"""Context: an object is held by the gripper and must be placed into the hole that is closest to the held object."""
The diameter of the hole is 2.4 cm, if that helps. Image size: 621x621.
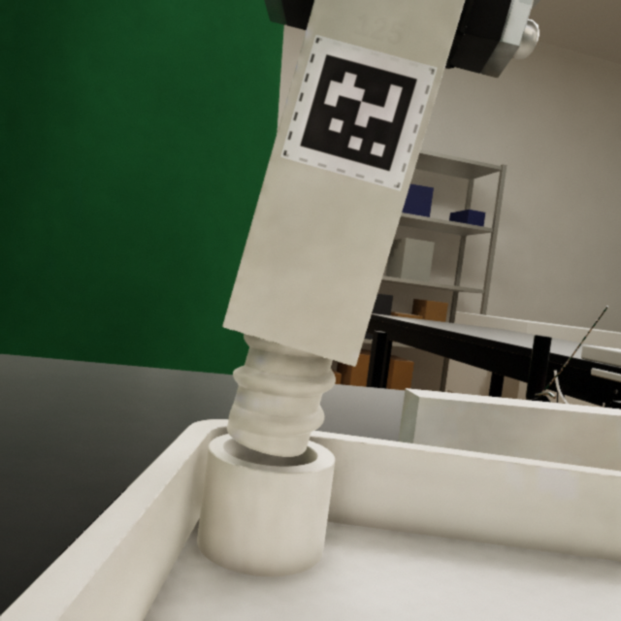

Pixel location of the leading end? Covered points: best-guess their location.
x=265, y=441
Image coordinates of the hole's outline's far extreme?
x=272, y=436
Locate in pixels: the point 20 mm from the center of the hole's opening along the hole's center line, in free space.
x=280, y=373
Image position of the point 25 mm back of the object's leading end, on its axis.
x=294, y=343
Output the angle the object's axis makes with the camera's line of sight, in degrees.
72
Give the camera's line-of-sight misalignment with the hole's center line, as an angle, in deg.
73
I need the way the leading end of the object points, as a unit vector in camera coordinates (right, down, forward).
[-0.28, 0.96, 0.06]
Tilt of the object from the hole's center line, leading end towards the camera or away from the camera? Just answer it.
Away
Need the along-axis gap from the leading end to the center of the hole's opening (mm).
4.3
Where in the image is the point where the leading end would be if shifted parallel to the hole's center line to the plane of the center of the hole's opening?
x=263, y=458
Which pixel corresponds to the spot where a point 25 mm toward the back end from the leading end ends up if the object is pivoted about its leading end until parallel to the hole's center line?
x=278, y=339
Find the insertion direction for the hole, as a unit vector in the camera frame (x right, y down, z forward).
[-0.13, 0.99, 0.04]
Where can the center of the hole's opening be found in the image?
x=270, y=449
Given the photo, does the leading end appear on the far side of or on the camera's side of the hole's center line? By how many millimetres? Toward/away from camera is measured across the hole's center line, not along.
7.5 mm to the camera's side
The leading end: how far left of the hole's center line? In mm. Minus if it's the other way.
1.6
